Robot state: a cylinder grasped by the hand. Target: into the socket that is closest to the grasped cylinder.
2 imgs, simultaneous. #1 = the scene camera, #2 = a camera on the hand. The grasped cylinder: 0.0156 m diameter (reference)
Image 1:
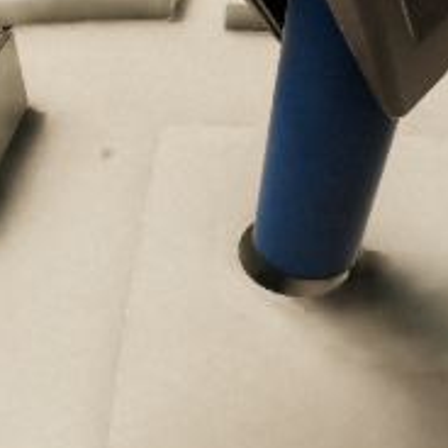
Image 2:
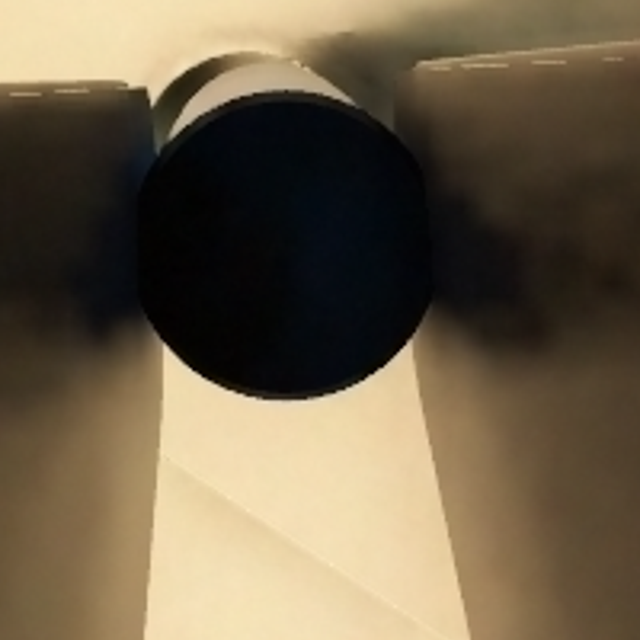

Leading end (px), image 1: [305, 244]
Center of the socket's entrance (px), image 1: [295, 250]
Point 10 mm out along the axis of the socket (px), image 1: [302, 202]
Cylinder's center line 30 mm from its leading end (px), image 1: [347, 58]
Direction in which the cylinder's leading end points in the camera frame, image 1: [-0.16, 0.67, 0.73]
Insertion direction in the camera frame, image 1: [-0.09, 0.62, 0.78]
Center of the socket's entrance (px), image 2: [248, 160]
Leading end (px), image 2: [268, 163]
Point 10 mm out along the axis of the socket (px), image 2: [251, 185]
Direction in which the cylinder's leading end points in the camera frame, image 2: [0.00, -0.03, 1.00]
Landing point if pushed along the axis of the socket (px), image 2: [267, 156]
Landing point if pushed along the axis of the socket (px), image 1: [303, 256]
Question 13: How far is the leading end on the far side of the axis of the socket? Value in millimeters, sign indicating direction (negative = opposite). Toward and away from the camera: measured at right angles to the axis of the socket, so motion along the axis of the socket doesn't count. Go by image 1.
-0.9
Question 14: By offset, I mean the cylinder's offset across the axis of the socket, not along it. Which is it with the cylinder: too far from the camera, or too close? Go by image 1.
Too close to the camera, 0.9 mm.
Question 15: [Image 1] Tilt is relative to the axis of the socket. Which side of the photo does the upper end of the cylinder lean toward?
The right.
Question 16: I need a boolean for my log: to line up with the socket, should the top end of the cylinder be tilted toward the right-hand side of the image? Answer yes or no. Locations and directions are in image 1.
no
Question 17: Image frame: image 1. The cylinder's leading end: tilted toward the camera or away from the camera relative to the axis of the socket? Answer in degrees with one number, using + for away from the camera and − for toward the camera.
-4.6
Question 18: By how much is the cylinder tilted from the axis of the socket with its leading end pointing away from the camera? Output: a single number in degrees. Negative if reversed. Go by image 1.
-4.6
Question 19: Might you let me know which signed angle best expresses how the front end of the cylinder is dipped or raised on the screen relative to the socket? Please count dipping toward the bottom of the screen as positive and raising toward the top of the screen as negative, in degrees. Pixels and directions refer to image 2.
+5.6°
